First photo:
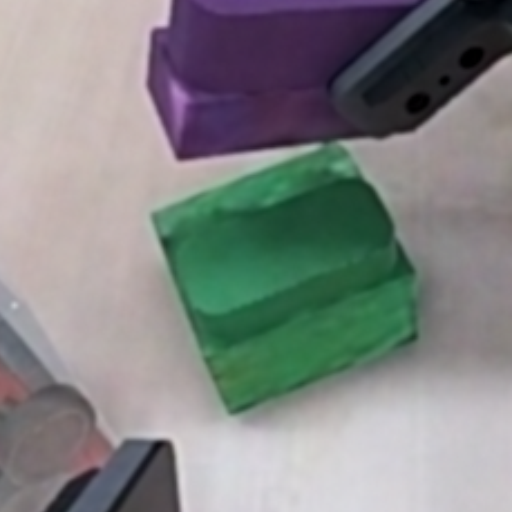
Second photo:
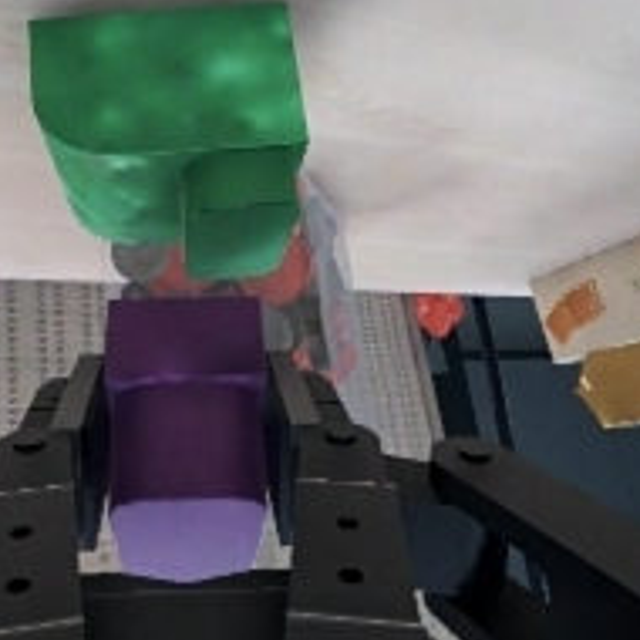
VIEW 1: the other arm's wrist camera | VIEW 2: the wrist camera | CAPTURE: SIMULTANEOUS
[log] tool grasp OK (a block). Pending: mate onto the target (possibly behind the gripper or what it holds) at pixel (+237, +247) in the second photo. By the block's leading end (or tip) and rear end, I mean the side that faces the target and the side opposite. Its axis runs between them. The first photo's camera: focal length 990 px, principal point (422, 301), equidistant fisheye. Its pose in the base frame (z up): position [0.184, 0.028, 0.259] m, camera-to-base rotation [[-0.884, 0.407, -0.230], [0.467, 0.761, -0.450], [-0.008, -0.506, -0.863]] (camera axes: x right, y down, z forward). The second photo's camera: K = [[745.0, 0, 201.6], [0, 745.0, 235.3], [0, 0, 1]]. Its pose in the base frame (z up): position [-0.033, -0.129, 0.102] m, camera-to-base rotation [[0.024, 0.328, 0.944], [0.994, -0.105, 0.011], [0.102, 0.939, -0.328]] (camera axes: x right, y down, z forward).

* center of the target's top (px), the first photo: (284, 242)
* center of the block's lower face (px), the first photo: (281, 107)
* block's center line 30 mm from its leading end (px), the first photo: (302, 7)
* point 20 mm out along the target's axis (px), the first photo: (273, 197)
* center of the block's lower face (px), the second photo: (185, 371)
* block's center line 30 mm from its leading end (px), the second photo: (188, 502)
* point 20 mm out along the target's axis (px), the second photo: (246, 323)
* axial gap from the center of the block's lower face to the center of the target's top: 31.9 mm
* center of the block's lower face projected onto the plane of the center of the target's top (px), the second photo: (173, 240)
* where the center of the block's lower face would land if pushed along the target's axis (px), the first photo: (295, 184)

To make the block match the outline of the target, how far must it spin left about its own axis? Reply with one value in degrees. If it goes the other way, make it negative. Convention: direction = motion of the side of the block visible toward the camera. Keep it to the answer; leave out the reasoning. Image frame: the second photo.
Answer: 0.5

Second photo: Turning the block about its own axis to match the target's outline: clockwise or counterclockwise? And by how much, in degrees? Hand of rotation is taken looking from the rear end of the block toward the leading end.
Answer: counterclockwise, 0.5°

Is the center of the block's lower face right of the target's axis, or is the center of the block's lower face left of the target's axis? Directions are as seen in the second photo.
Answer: left

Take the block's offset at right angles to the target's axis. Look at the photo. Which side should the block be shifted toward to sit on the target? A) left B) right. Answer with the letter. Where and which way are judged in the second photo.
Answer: B

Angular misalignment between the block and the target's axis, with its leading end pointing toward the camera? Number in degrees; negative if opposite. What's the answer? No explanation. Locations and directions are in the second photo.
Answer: -18.6

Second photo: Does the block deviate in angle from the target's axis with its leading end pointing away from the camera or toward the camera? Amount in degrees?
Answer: away, 18.6°

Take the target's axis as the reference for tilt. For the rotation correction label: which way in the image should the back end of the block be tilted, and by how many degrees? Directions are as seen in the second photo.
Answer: Right, 3.0°

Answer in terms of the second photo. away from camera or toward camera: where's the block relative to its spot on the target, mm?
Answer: toward camera, 10.8 mm

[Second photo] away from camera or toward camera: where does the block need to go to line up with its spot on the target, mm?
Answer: away from camera, 10.8 mm
